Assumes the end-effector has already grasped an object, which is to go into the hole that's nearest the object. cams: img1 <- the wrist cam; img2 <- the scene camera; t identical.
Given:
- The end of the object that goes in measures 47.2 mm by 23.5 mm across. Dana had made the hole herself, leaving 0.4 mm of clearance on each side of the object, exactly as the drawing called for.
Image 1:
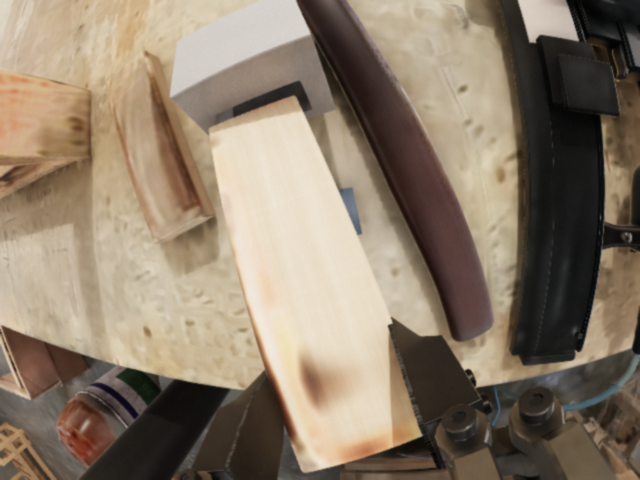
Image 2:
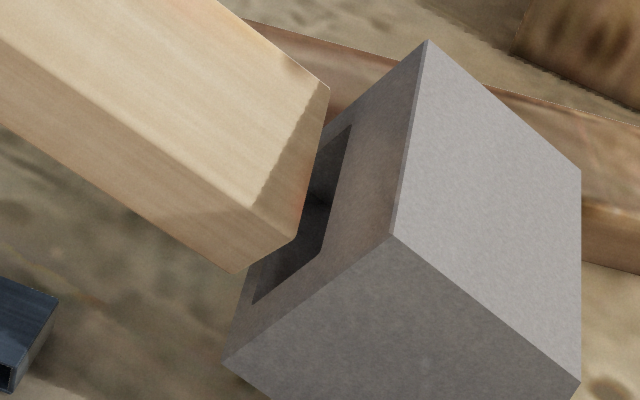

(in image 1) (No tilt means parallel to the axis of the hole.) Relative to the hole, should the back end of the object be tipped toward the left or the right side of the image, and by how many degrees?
Toward the left side, 5 degrees
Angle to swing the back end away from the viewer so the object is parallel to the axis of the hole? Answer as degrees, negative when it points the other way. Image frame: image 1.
4
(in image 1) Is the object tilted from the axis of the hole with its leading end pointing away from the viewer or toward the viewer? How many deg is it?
4° away
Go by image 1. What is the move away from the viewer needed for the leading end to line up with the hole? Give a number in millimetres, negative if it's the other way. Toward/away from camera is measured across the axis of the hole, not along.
-2.4
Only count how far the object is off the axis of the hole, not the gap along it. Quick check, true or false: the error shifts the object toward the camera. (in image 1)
False
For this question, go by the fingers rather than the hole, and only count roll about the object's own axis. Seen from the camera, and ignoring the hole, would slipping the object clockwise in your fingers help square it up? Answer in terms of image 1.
No
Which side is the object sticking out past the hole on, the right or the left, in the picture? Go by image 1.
left
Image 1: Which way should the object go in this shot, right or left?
It should go right.
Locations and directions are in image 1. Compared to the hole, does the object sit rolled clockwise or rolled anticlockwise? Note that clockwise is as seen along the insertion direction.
Clockwise
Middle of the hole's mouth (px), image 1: [264, 111]
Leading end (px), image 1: [257, 124]
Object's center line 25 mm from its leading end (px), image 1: [267, 158]
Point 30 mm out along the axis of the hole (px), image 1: [272, 154]
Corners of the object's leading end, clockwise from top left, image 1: [207, 127], [295, 93], [302, 123], [224, 153]
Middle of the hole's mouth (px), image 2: [303, 211]
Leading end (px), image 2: [284, 181]
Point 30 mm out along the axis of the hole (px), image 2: [202, 133]
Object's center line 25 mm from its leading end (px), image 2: [201, 121]
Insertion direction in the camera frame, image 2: [0.75, 0.58, 0.32]
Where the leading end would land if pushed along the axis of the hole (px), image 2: [305, 197]
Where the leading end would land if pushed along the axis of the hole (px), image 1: [255, 115]
